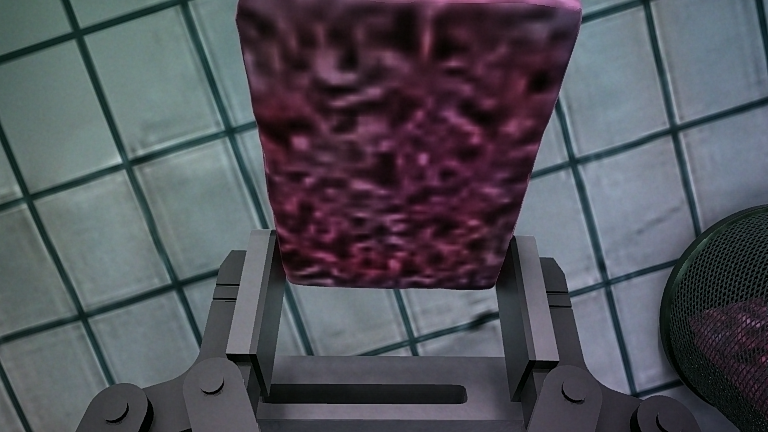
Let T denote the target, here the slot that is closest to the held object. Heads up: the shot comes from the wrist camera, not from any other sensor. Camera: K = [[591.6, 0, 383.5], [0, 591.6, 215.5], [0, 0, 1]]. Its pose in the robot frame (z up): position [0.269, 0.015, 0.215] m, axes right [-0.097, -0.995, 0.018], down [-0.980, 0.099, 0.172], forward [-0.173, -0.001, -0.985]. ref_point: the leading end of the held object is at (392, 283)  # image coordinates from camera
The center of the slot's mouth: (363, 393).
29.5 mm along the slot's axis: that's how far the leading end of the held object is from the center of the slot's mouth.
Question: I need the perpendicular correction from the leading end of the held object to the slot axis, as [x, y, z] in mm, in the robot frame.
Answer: [-7.1, 8.7, 14.5]
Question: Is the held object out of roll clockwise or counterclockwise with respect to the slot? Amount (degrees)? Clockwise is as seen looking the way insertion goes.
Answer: clockwise, 1.0°
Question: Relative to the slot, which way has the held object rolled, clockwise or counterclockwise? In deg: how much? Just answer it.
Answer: clockwise, 1.0°
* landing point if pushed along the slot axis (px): (389, 349)
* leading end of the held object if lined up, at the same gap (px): (363, 328)
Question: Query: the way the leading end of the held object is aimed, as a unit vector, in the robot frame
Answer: [-0.76, 0.08, -0.65]
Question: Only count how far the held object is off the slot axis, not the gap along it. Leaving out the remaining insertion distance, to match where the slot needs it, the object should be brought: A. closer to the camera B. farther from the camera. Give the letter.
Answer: A
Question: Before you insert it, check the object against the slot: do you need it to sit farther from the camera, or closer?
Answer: Closer
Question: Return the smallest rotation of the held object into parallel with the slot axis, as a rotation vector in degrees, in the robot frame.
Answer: [1, 11, 0]
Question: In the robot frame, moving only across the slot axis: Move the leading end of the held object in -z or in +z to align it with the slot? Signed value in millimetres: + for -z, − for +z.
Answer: -14.5
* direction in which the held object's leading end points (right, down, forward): [-0.02, 0.64, 0.77]
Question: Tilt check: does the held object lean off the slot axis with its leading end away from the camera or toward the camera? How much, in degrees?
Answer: away, 11.4°
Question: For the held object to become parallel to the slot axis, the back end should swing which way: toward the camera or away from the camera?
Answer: away
